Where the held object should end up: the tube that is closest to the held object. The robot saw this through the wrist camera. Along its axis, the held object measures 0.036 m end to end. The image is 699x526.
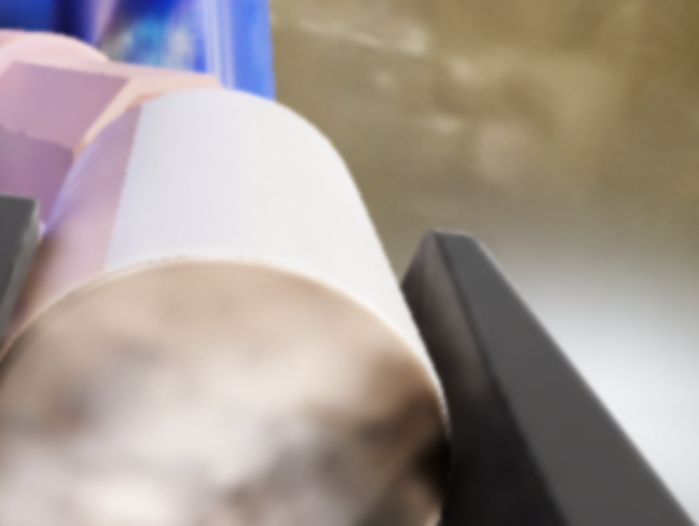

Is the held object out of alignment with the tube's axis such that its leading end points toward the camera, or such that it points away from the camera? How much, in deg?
away, 24°
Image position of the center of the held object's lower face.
(207, 238)
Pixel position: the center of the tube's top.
(173, 184)
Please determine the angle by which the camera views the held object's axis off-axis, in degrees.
21°
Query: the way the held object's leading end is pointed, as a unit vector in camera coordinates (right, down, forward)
[0.03, -0.42, 0.90]
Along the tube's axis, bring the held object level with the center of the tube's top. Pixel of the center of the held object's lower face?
(164, 221)
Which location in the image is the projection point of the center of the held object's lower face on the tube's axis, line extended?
(218, 199)
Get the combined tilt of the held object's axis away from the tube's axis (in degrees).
30°
